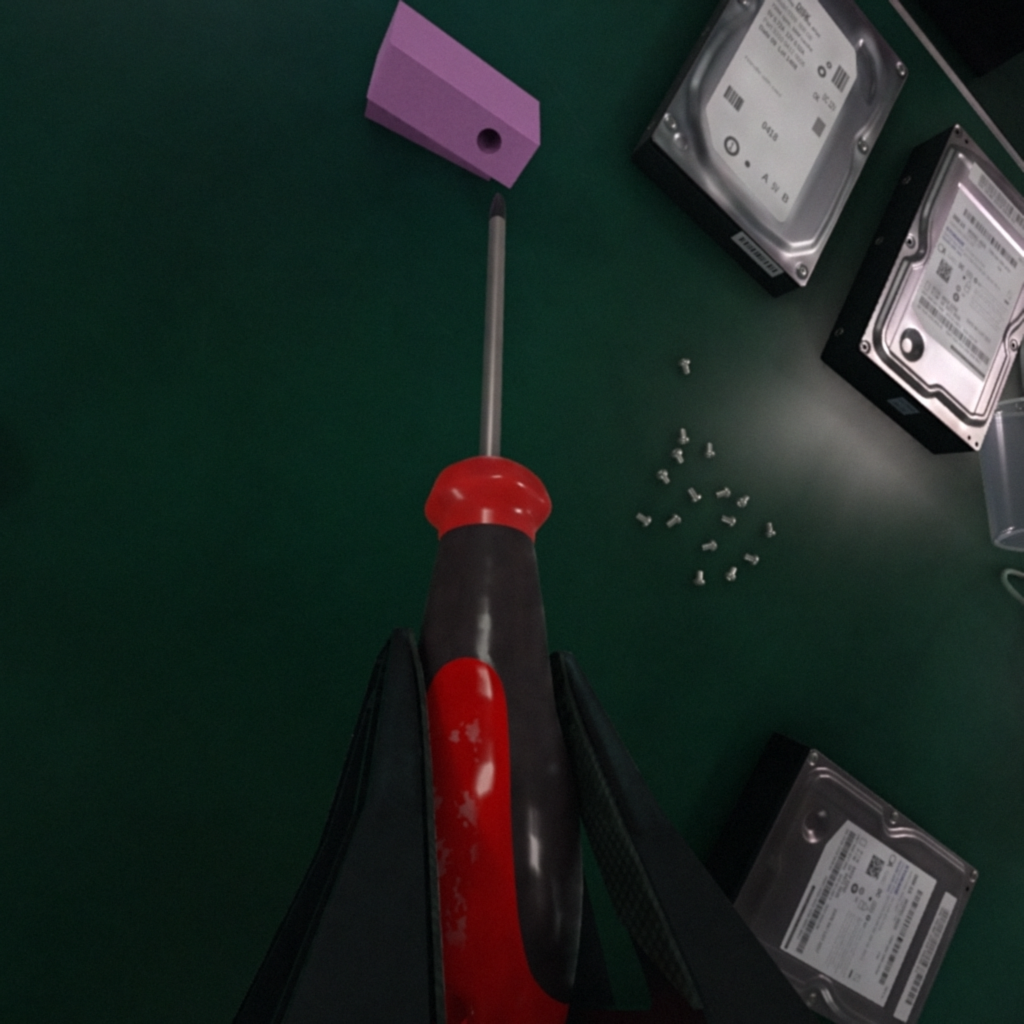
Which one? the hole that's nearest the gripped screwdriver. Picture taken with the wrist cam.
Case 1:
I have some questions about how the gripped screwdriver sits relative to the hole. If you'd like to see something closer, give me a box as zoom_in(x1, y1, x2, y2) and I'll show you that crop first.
zoom_in(420, 110, 570, 260)
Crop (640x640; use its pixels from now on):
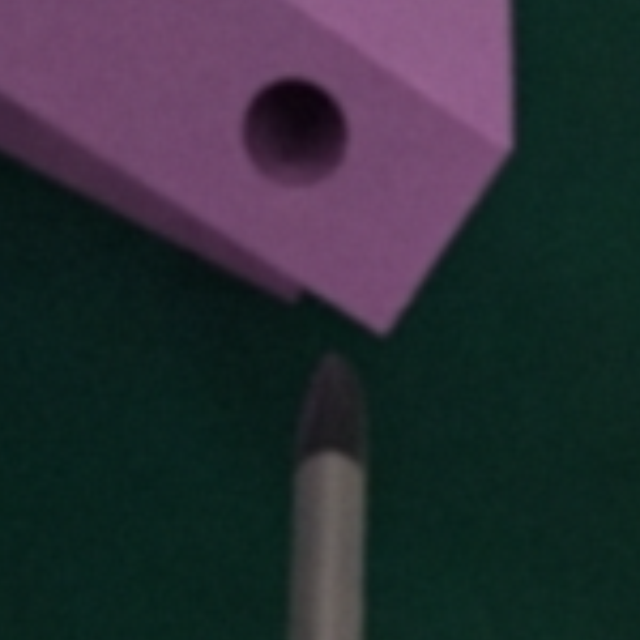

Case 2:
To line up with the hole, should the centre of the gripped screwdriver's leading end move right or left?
Left

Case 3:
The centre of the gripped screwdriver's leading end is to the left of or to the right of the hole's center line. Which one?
Right

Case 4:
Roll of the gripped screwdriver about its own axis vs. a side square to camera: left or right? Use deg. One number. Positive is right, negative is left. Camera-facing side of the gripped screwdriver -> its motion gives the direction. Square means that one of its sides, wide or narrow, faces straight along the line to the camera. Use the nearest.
29.5
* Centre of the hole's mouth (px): (294, 133)
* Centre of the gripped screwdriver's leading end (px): (334, 360)
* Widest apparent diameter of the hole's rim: 112 px
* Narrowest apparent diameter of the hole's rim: 104 px
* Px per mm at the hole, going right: 12.9
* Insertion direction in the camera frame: [0.01, -0.86, 0.51]
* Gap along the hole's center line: 2.86 cm
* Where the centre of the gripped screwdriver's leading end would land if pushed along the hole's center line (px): (343, 139)
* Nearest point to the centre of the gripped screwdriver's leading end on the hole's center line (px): (281, 353)
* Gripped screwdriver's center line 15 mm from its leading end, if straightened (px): (328, 489)
